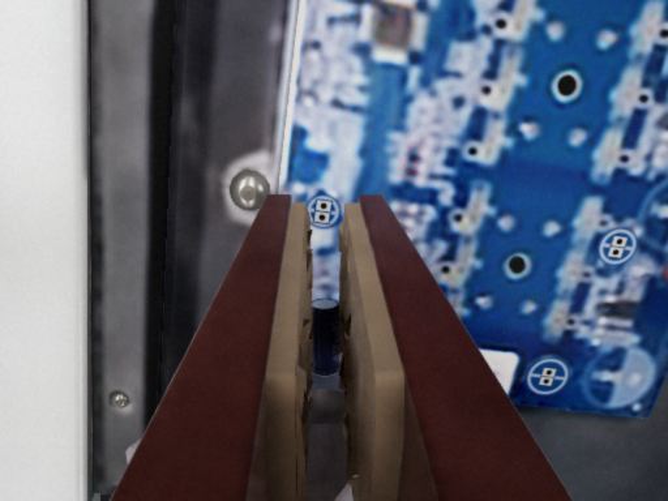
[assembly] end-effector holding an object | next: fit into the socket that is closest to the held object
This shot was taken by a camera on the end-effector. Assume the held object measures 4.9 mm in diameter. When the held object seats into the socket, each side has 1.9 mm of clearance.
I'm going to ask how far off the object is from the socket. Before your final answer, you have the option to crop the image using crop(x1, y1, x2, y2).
crop(230, 300, 430, 500)
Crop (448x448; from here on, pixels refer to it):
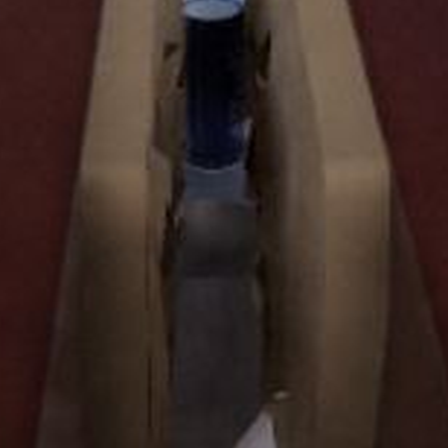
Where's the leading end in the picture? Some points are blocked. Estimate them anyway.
(212, 156)
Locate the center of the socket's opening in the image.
(209, 237)
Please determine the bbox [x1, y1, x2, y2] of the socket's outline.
[142, 198, 275, 281]
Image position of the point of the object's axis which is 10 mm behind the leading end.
(211, 21)
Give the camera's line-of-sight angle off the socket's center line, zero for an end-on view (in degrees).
54.0 deg
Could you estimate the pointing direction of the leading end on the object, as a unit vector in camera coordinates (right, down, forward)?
[0.00, 0.96, 0.28]
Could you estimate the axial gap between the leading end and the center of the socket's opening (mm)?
3.4 mm
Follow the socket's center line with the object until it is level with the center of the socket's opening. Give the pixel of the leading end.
(212, 199)
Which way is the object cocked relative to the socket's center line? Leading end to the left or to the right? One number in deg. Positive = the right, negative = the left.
0.9
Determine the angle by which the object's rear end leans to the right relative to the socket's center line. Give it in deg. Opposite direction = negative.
-0.9
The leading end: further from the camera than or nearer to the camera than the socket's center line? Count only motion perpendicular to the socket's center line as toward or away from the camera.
Further
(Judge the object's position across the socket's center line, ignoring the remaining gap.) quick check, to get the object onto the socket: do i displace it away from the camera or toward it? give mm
toward the camera, 4.3 mm
